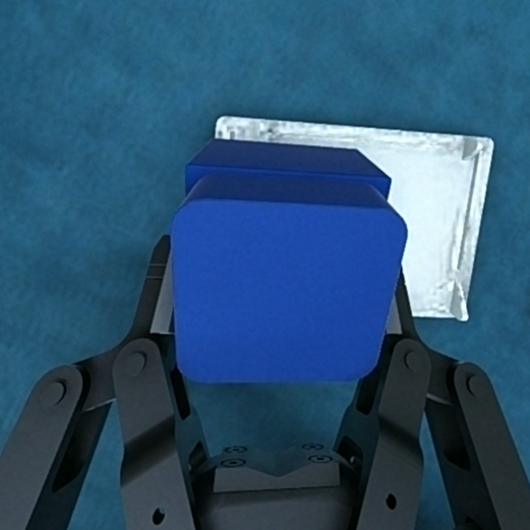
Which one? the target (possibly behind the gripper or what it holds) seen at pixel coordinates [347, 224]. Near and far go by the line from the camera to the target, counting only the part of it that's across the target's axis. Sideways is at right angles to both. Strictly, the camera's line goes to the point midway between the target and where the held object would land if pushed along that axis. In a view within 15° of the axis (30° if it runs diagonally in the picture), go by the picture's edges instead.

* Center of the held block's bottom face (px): [281, 210]
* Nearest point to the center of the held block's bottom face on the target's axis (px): [354, 232]
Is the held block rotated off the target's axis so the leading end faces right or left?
Right
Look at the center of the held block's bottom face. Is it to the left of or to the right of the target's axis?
Left
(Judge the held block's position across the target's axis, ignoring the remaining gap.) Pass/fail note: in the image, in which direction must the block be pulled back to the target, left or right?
Right
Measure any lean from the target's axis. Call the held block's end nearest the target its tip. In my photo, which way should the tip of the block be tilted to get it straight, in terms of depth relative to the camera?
Away from the camera
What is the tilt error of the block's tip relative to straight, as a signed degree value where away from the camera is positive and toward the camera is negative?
-10°
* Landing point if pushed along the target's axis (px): [280, 204]
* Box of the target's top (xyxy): [200, 113, 495, 318]
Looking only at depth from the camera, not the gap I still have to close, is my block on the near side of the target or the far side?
It's on the near side.
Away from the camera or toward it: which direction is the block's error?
Toward the camera.
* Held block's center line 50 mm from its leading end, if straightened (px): [285, 256]
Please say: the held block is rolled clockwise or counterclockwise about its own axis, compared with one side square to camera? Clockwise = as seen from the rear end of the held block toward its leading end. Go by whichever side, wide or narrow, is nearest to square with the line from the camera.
Clockwise
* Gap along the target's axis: 12.0 mm
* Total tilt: 11°
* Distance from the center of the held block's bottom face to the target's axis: 36.9 mm
